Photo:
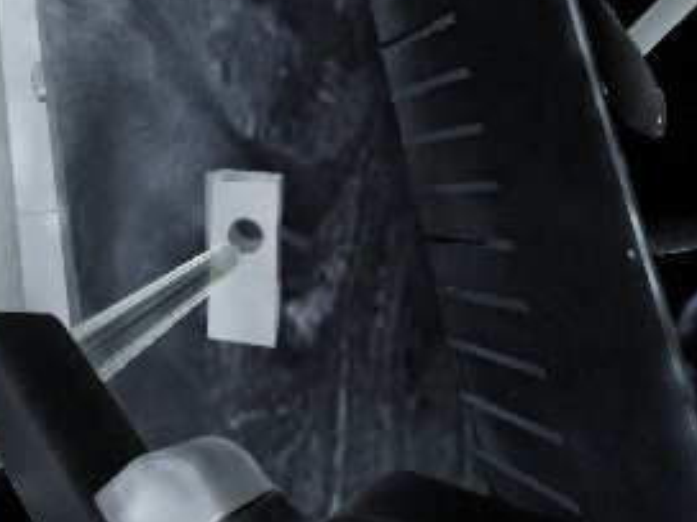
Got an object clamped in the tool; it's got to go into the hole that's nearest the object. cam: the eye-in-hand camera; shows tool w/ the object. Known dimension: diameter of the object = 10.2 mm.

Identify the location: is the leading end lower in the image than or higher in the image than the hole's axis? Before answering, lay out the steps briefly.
Leading end at [228, 257], hole at [245, 236]
Gap along the axis ≈ 10.2 mm
Pushed straight in, it lands at [231, 251]
Its miss has a component of 16.2 px toward the bottom of the picture
Scale that way ≈ 2.89 px/mm
Offset = 16.2 / 2.89 = 5.6 mm
Answer: lower

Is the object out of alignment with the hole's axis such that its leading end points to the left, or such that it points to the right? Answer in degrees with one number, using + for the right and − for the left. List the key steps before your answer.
Leading end at [228, 257]
50 mm back along its center line: [196, 279]
If it were straight, that would be at [208, 293]
The difference has a component of 12.3 px to the left
At about 3.58 px/mm, that's 12.3 / 3.58 = 3.4 mm
Its tail end leans asin(3.4 / 50) = 4° that way, so its leading end points to the right
Answer: 4

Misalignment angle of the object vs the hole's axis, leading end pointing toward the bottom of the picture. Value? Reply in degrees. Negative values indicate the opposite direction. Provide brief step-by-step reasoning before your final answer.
Leading end at [228, 257]
50 mm back along its center line: [196, 279]
If it were straight, that would be at [208, 293]
The difference has a component of 12.7 px toward the top of the picture
At about 3.66 px/mm, that's 12.7 / 3.66 = 3.5 mm
Its tail end leans asin(3.5 / 50) = 4° that way, so its leading end points toward the bottom of the picture
Answer: 4

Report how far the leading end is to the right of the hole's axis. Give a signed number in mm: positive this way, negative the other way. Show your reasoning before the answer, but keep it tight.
Leading end at [228, 257], hole at [245, 236]
Gap along the axis ≈ 10.2 mm
Pushed straight in, it lands at [231, 251]
Its miss has a component of 13.8 px to the left
Scale that way ≈ 2.87 px/mm
Offset = 13.8 / 2.87 = 4.8 mm
Answer: -4.8
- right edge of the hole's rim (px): [263, 236]
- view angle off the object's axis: 13°
